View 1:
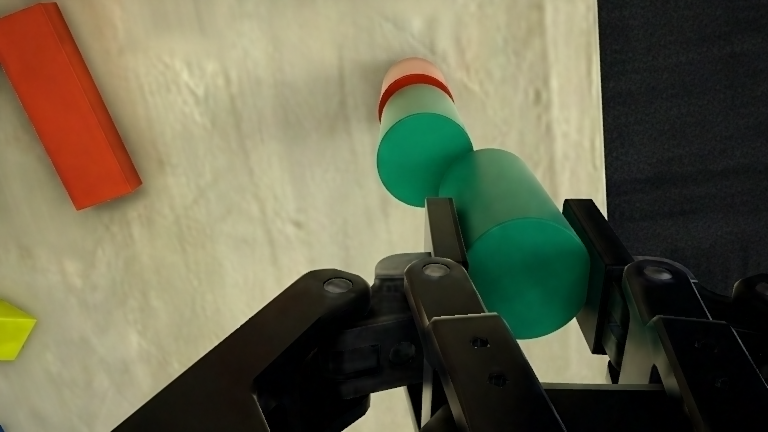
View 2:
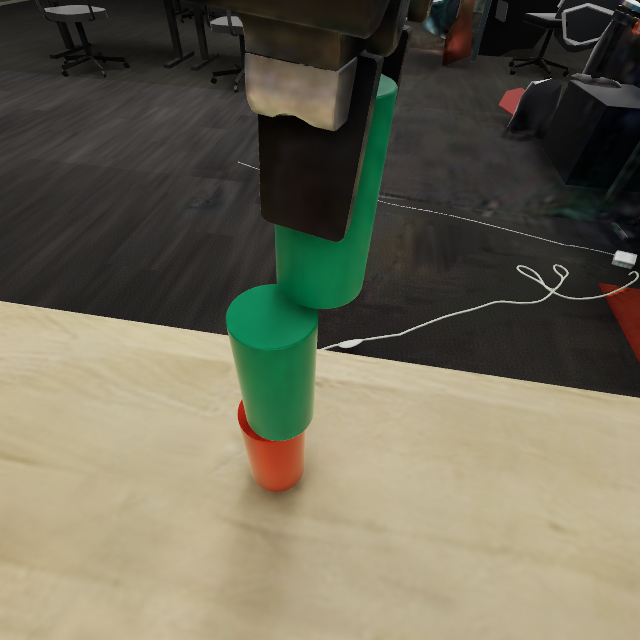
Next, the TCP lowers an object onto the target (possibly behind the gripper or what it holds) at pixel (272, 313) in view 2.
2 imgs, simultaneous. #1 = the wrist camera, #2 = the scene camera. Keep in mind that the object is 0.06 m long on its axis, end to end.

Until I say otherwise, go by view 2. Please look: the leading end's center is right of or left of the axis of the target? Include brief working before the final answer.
Leading end at (319, 280), target at (272, 313)
Gap along the axis ≈ 1.9 mm
Pushed straight on, it lands at (319, 284)
Its miss has a component of 47.8 px right
Scale that way ≈ 3.01 px/mm
Offset = 47.8 / 3.01 = 15.9 mm
=> Right

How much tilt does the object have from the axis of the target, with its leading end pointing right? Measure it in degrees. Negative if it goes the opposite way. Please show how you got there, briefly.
Leading end at (319, 280)
10 mm back along its center line: (321, 256)
If it were straight, that would be at (320, 256)
The difference has a component of 0.8 px right
At about 3.08 px/mm, that's 0.8 / 3.08 = 0.3 mm
Its tail end leans asin(0.3 / 10) = 2° that way, so its leading end points left
=> -2

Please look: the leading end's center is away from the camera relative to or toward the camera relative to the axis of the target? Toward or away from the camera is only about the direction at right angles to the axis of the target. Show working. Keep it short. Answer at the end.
View 2: leading end at (319, 280), target at (272, 313)
View 1: leading end at (487, 195), target at (425, 161)
Let g be the gap along the axis, d the offset away from view 2's camera, and s the offset to the right in view 2
s ≈ 15.9 mm
In view 2 it looks 10.1 mm out along the axis: 0.7 g + 0.71 d - 0.07 s = 10.1
In view 1 it looks 16.9 mm across the axis (right is positive): 0.98 d + 0.21 s = 16.9
Solving: g = 2.0 mm, d = 13.8 mm
=> Away
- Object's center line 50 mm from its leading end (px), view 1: (517, 263)
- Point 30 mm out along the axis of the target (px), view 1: (429, 190)
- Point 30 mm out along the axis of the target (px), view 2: (265, 233)
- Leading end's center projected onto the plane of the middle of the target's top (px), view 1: (486, 193)

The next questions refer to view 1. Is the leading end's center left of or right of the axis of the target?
Right

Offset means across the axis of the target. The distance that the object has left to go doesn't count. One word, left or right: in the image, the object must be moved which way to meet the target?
left

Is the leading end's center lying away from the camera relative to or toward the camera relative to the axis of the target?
Away

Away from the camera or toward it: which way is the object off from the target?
away
